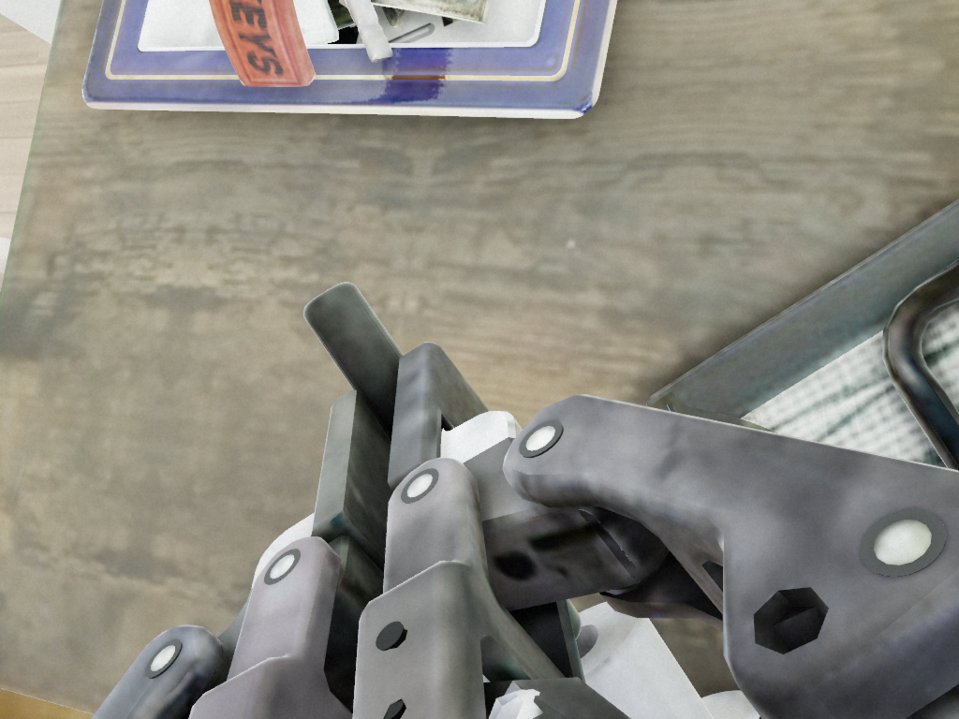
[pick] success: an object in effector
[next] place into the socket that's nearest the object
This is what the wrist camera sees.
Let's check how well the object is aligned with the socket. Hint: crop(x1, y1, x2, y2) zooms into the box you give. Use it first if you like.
crop(500, 590, 620, 710)
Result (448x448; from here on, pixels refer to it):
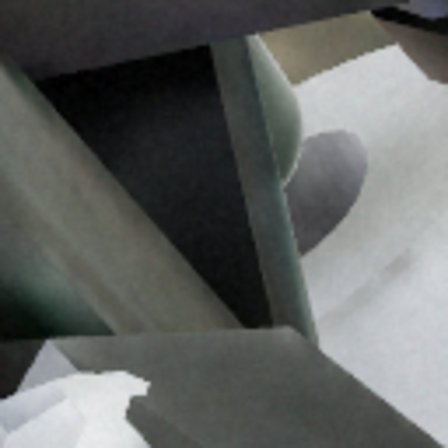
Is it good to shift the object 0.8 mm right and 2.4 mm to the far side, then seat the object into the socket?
Yes. It's already straight, so go ahead.
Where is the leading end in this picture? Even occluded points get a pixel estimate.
(229, 195)
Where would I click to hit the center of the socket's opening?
(265, 217)
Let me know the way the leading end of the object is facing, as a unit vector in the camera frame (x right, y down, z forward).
[0.56, 0.83, 0.05]
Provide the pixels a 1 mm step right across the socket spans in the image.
21.4
